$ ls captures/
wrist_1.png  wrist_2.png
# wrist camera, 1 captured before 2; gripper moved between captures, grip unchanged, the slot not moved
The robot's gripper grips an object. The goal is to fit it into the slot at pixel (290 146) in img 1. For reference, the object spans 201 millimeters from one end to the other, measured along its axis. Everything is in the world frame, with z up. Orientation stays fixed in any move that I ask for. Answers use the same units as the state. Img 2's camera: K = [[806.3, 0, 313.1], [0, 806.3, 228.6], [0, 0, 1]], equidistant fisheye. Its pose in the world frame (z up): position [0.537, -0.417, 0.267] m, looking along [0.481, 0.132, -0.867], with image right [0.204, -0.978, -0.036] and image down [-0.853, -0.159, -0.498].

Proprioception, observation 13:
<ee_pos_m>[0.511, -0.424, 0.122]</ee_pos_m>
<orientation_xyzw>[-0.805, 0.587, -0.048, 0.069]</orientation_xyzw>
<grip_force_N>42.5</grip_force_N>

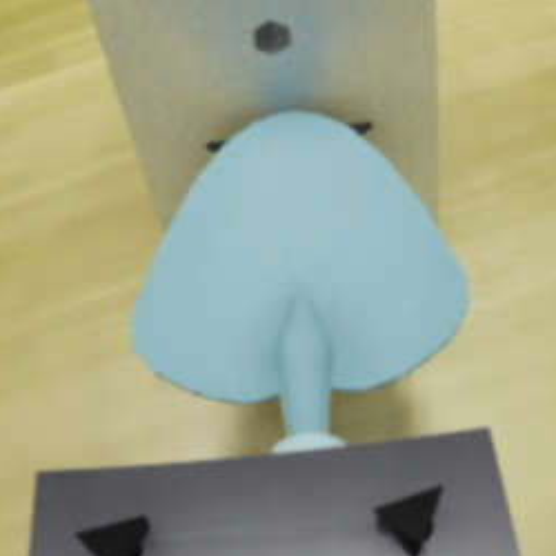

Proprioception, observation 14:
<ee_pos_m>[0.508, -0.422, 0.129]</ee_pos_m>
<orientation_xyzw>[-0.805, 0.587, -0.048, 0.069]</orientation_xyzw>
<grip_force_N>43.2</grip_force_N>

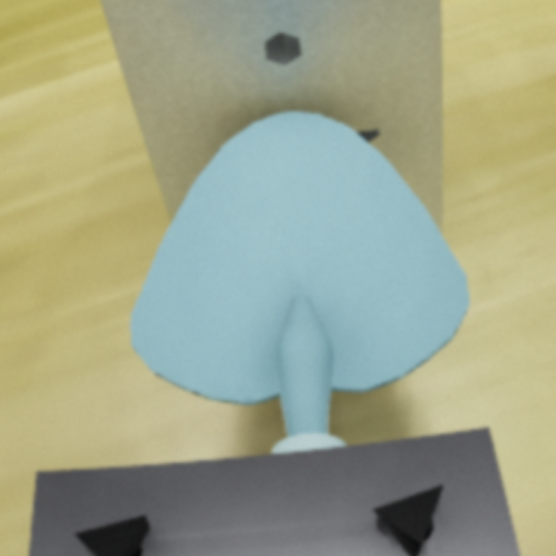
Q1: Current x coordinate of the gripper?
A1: 0.508 m
